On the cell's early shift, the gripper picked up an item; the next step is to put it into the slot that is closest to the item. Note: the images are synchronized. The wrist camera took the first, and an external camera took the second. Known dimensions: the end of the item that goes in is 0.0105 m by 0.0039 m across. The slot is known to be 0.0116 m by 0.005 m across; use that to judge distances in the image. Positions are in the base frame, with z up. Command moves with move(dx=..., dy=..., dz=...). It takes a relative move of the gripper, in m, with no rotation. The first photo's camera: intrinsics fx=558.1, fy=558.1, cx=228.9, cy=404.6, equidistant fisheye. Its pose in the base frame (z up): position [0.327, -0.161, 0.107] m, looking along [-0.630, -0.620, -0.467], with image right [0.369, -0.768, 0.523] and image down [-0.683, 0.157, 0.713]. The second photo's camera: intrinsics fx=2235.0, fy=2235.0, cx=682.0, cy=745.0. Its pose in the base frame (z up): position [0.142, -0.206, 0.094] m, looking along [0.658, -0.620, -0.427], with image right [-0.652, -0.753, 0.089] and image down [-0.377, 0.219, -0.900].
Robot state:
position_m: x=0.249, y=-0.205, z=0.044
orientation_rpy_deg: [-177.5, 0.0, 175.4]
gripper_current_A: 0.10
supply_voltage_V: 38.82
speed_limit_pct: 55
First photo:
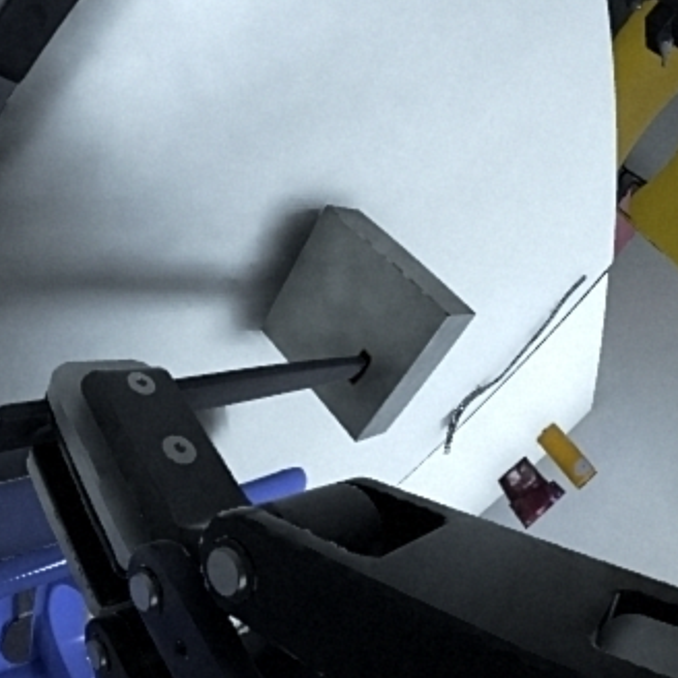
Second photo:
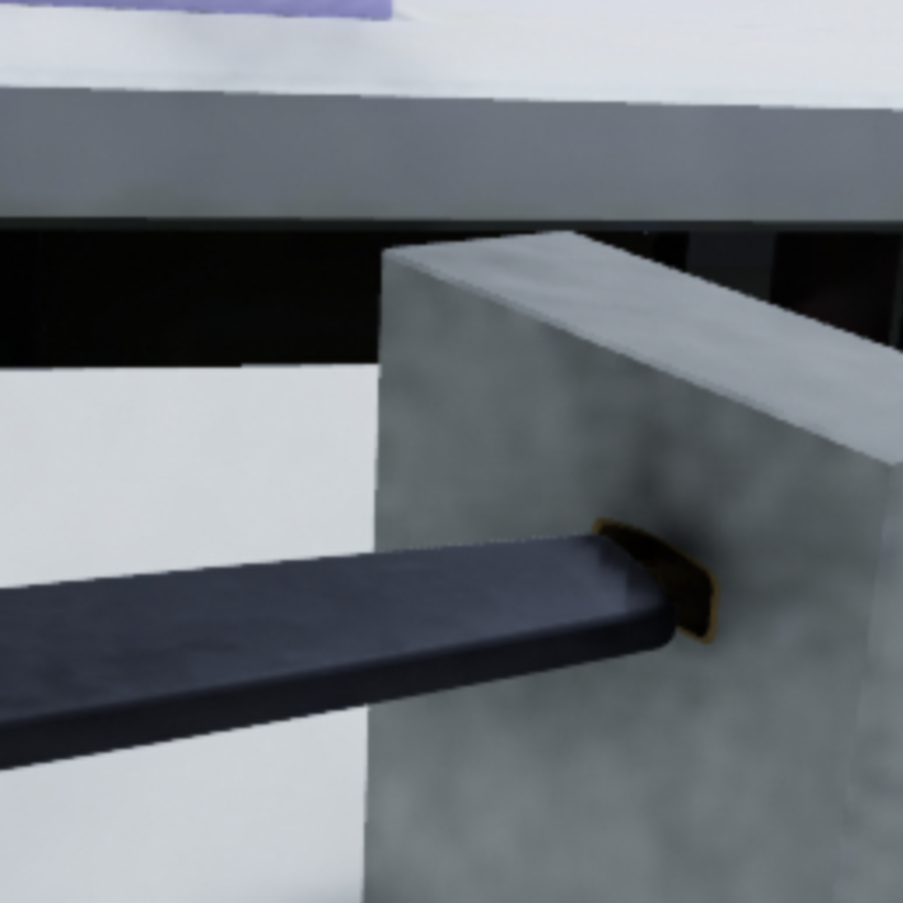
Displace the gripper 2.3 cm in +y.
move(dx=0.000, dy=0.023, dz=0.000)

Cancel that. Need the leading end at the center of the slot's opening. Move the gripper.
move(dx=0.000, dy=-0.001, dz=0.000)
